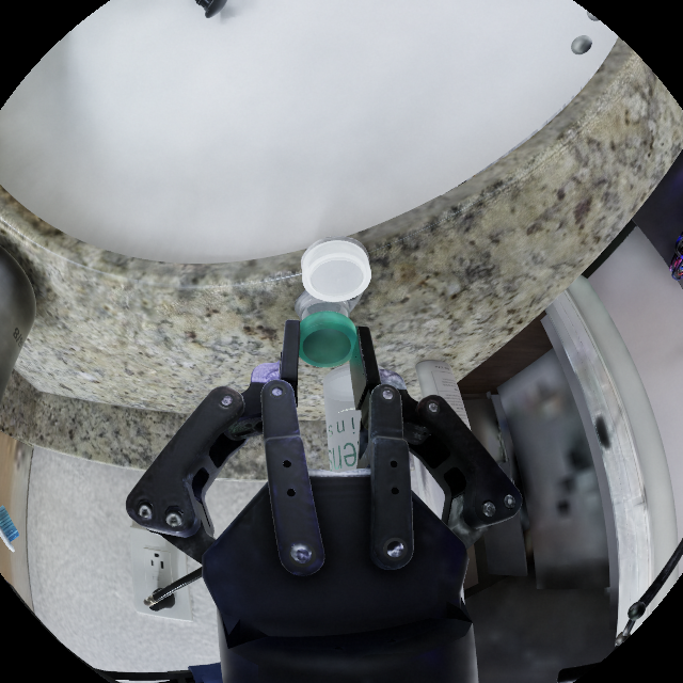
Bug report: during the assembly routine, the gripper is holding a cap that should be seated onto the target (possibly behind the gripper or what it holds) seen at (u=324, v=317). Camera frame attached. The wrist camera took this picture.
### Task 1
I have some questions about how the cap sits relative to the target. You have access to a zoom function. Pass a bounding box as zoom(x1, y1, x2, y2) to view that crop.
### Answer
zoom(270, 280, 380, 390)
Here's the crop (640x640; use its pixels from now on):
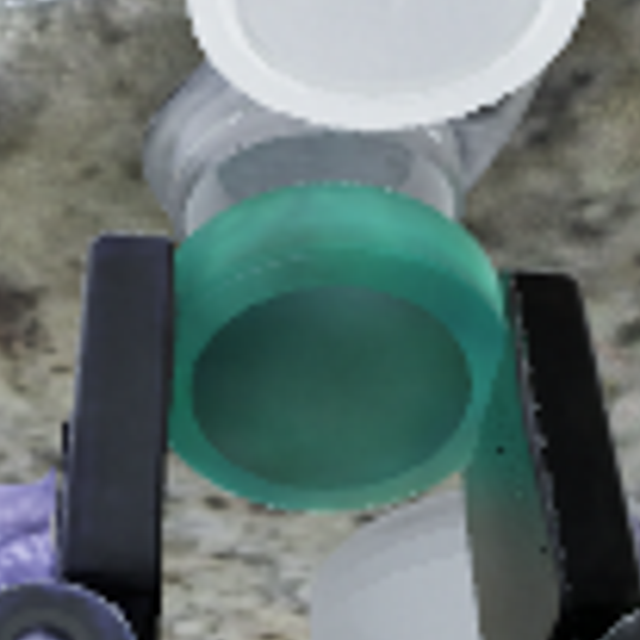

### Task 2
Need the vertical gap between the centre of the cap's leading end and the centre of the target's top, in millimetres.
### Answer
11 mm

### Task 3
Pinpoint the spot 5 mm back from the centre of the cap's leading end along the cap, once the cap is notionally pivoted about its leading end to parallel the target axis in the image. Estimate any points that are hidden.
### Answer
[331, 370]

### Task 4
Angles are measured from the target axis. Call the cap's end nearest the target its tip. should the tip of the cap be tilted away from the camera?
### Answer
no

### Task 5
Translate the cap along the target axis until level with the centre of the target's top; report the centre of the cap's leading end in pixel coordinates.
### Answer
[319, 220]

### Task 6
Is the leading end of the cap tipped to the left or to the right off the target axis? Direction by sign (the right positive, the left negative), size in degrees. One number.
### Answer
1

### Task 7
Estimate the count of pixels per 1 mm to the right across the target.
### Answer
11.0

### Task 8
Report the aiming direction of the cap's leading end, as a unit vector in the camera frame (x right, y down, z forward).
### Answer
[-0.08, -0.68, 0.73]

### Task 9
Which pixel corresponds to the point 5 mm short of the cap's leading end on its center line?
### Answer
[329, 360]

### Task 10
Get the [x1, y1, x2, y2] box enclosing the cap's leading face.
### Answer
[151, 179, 502, 445]

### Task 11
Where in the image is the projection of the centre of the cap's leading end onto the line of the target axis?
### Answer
[327, 322]

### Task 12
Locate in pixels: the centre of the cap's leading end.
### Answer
[327, 322]
